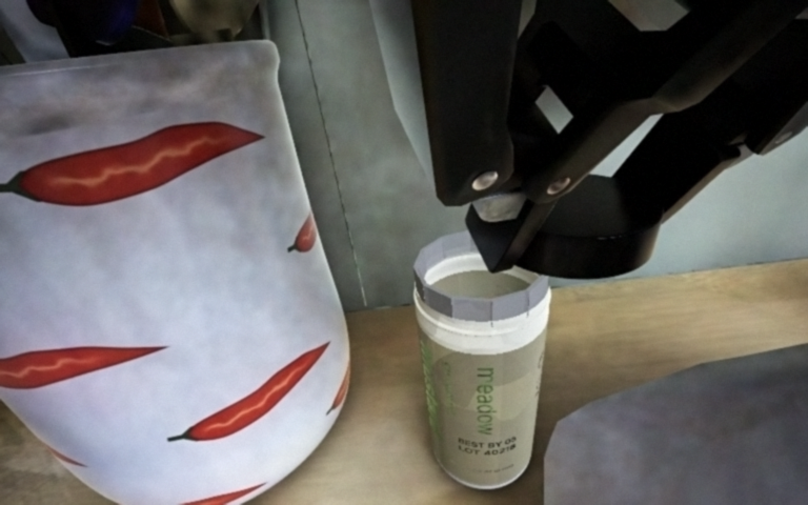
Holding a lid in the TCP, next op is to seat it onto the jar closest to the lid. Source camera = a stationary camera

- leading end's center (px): [564, 235]
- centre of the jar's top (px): [479, 260]
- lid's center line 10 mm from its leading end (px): [568, 208]
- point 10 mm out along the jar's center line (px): [478, 234]
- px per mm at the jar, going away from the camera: 1.6
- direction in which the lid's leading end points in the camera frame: [0.10, 0.85, 0.52]
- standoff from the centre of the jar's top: 4.1 mm
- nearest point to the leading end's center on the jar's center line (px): [478, 249]
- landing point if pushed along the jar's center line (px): [563, 246]
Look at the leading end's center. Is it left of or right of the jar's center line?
right
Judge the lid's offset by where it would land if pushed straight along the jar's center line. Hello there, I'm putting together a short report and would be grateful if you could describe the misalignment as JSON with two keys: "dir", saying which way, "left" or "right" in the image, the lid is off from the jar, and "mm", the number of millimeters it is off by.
{"dir": "right", "mm": 26.9}
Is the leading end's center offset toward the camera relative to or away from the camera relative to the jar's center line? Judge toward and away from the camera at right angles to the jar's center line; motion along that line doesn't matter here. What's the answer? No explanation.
away
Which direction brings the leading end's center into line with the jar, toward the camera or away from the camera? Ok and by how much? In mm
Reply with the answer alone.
toward, 11.4 mm
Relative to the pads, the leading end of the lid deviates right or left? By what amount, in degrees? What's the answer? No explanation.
right, 1°
